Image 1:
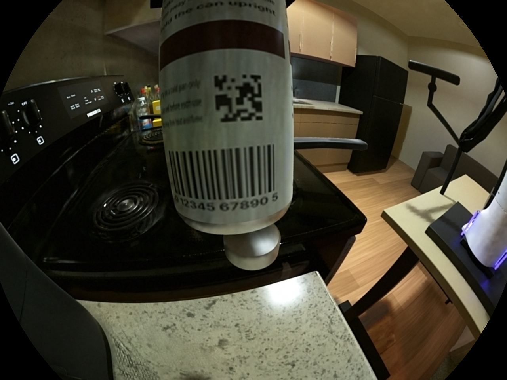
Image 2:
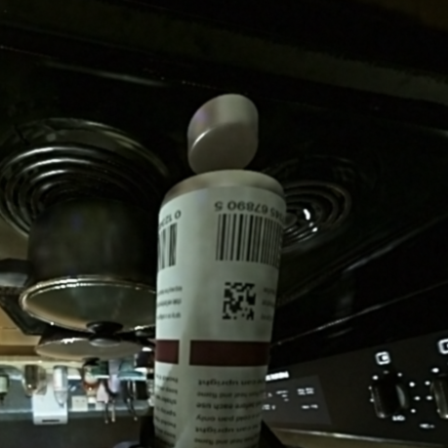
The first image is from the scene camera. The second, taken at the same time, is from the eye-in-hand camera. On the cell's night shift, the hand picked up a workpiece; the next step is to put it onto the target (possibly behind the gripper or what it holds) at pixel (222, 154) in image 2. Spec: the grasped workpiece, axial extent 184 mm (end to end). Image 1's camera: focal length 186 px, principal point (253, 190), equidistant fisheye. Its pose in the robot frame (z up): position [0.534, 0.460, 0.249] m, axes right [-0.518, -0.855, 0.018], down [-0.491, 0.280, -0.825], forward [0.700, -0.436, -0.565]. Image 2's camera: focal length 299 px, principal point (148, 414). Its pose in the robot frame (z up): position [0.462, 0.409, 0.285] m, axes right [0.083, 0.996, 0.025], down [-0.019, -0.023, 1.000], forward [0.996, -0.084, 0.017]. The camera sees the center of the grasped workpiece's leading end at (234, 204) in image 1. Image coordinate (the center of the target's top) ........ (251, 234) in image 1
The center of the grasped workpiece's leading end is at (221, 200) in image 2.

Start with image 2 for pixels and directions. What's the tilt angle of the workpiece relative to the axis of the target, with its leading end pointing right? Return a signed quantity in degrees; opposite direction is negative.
6

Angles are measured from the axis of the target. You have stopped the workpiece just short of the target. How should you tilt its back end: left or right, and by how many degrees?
Right, 6°

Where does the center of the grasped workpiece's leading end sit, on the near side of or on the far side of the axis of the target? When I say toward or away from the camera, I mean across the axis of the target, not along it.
far side

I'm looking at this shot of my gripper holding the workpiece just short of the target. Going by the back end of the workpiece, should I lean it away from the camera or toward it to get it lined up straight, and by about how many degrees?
Toward the camera, 12°

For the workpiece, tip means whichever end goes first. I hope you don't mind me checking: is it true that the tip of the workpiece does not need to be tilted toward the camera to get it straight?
Yes

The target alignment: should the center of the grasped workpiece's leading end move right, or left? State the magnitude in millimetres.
0.9 mm right

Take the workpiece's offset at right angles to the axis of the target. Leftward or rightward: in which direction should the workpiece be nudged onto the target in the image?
Rightward

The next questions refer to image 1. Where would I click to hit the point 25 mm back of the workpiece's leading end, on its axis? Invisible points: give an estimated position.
(229, 150)

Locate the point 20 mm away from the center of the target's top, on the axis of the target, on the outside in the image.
(252, 198)

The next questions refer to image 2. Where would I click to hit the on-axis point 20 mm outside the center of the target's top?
(223, 207)

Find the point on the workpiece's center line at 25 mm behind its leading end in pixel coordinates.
(216, 263)

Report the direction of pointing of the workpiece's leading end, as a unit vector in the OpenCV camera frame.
[0.02, -0.97, -0.24]

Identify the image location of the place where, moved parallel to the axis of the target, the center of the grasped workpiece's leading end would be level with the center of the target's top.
(220, 181)

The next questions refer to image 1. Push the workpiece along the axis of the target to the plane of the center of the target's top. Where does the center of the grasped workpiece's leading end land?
(234, 217)

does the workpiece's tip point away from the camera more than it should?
no

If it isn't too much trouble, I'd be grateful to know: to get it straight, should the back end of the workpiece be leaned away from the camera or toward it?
Toward

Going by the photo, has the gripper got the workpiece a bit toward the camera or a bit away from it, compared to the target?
A bit away from the camera, 11.5 mm.

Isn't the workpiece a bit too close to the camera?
No
